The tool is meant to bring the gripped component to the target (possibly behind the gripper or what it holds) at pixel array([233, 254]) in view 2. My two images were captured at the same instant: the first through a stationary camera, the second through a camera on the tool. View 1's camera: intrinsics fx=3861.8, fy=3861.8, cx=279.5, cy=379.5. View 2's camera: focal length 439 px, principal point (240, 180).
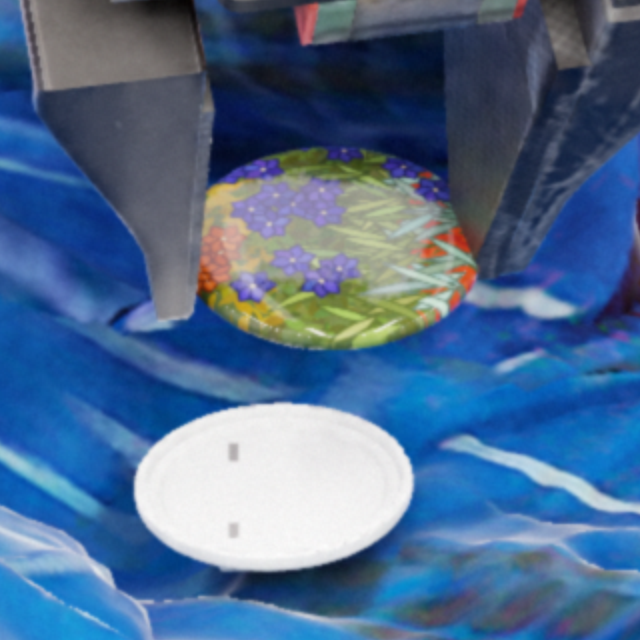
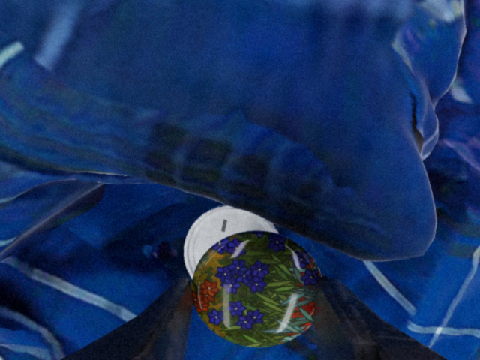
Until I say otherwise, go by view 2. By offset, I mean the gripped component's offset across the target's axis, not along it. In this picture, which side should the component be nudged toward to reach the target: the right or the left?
It should be nudged toward the left.
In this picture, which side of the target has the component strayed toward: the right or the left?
It has strayed toward the right.
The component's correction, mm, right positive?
-10.4 mm
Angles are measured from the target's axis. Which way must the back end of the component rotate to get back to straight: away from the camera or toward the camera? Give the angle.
Toward the camera, 10°
